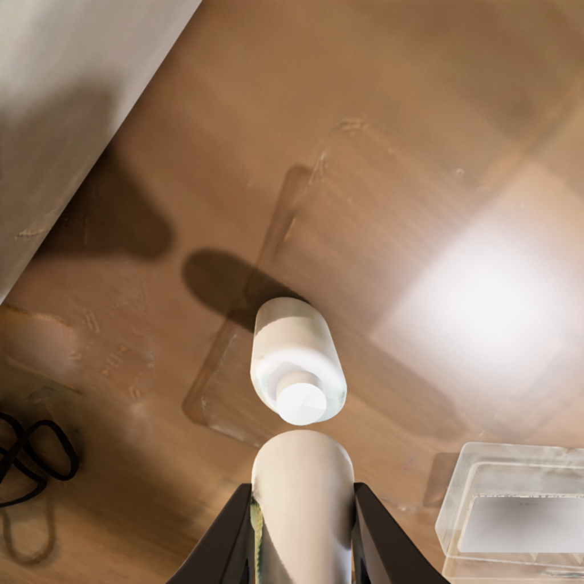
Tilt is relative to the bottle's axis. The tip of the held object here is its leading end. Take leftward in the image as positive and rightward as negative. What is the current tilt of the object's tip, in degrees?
-4°
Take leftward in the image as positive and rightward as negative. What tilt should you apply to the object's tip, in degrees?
4°
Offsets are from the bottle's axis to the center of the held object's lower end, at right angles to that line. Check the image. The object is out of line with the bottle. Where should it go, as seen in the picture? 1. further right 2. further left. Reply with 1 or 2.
1
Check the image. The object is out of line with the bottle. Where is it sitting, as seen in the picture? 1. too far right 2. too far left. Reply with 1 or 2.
2
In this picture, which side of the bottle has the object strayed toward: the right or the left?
It has strayed toward the left.
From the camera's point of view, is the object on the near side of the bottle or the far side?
The near side.
